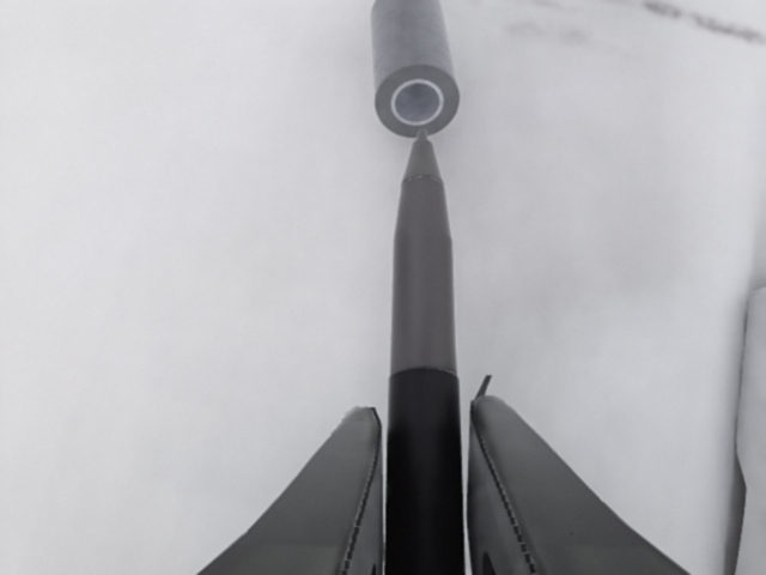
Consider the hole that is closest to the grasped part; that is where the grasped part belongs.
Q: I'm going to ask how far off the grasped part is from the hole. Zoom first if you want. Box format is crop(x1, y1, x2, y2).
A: crop(240, 0, 590, 350)
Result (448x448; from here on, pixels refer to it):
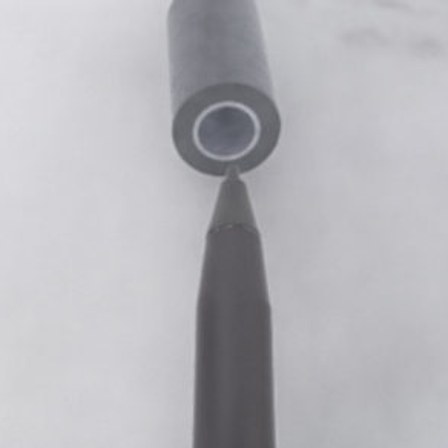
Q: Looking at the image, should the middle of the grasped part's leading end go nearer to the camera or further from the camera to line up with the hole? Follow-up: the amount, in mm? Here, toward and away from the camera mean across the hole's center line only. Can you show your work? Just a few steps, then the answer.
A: Leading end at (232, 165), hole at (226, 132)
Gap along the axis ≈ 11.8 mm
Pushed straight in, it lands at (226, 114)
Its miss has a component of 17.4 px nearer to the camera
Scale that way ≈ 6.2 px/mm
Offset = 17.4 / 6.2 = 2.8 mm
Answer: 2.8 mm further
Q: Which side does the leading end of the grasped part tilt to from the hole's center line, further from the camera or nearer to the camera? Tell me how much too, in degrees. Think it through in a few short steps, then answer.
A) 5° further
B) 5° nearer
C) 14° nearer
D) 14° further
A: If it were straight, the grasped part would be seen about 36° from end-on
It's seen about 50° from end-on
Its rear end leans 50 - 36 = 14° further from the camera, so its leading end points nearer to the camera
Answer: C
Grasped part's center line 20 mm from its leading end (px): (233, 298)
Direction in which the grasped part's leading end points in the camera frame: [0.02, -0.90, 0.43]
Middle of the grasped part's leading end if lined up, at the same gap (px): (232, 183)
